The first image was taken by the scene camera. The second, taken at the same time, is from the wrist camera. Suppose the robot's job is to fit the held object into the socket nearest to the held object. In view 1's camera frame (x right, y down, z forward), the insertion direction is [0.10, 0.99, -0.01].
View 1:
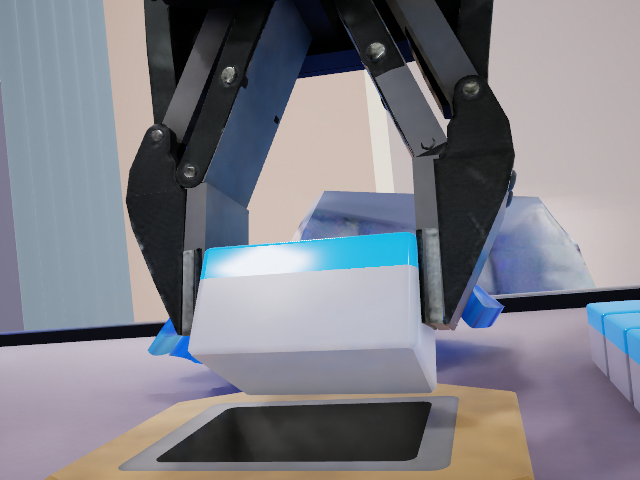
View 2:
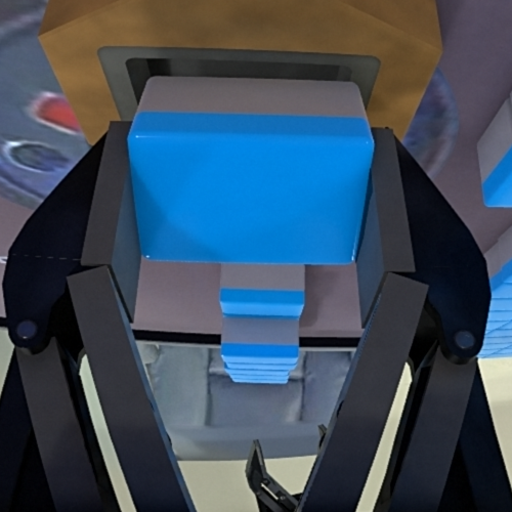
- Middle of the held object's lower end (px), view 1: [317, 375]
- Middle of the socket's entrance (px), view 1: [304, 429]
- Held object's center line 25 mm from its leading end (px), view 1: [324, 277]
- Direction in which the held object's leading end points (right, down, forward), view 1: [-0.06, 0.88, -0.48]
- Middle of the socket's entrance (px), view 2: [238, 104]
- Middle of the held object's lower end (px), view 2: [251, 140]
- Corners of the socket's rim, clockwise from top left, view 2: [123, 57], [353, 66], [333, 143], [147, 136]
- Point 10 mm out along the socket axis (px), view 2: [236, 137]
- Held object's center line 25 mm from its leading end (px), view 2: [249, 201]
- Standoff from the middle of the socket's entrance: 12 mm
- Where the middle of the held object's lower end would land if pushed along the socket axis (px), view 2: [253, 100]
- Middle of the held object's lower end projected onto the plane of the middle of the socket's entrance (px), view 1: [323, 425]
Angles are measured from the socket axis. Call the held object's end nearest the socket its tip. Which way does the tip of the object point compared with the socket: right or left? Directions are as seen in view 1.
Left
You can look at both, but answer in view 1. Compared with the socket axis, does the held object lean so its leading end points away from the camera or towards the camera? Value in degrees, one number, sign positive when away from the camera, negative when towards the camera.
-28
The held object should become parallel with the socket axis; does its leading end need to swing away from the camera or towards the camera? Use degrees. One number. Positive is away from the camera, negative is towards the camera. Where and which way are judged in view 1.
28
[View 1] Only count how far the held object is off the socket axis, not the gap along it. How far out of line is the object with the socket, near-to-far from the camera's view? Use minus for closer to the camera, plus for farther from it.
+1 mm
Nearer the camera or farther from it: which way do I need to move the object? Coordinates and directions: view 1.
Nearer the camera.
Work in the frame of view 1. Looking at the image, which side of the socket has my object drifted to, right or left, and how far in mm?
Right, 4 mm
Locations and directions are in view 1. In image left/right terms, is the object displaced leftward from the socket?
No
